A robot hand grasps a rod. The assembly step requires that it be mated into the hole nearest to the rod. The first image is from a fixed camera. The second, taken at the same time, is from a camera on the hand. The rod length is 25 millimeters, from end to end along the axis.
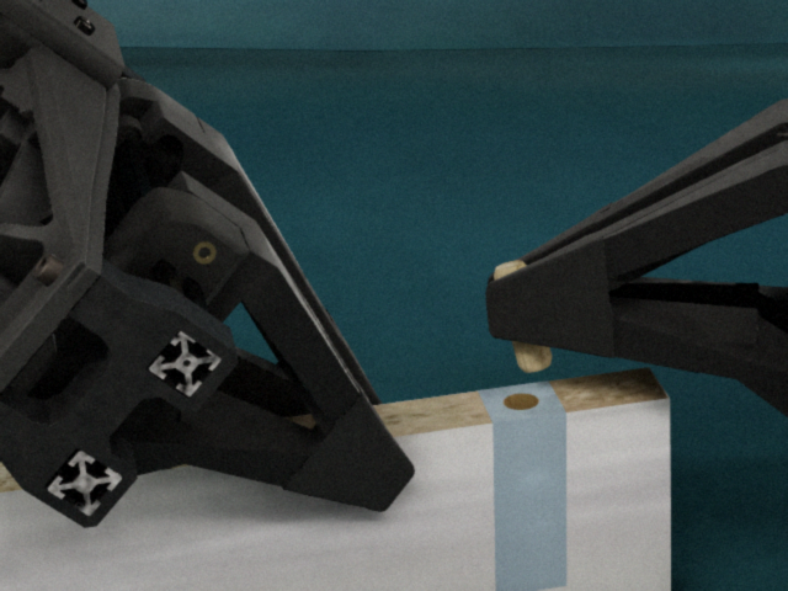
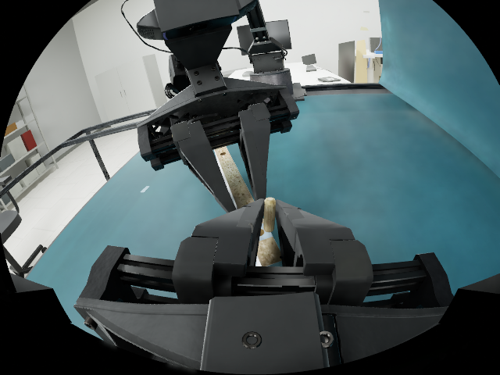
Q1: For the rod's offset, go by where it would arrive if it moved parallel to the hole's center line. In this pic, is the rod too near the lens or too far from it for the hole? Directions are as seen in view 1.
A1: Too far

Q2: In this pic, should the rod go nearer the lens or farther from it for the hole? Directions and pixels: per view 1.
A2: Nearer

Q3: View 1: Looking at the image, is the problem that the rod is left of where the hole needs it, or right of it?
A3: It's right of it.

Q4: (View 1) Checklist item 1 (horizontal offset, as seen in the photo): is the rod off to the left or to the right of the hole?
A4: Right

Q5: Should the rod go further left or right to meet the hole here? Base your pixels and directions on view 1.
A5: left

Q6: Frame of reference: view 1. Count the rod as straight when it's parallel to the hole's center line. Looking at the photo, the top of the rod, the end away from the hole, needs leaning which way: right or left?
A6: right

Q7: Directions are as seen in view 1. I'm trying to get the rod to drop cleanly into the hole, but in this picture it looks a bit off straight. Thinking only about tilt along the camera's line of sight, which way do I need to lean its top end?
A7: Toward the camera

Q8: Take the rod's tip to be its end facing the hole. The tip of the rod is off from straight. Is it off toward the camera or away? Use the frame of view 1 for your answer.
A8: toward
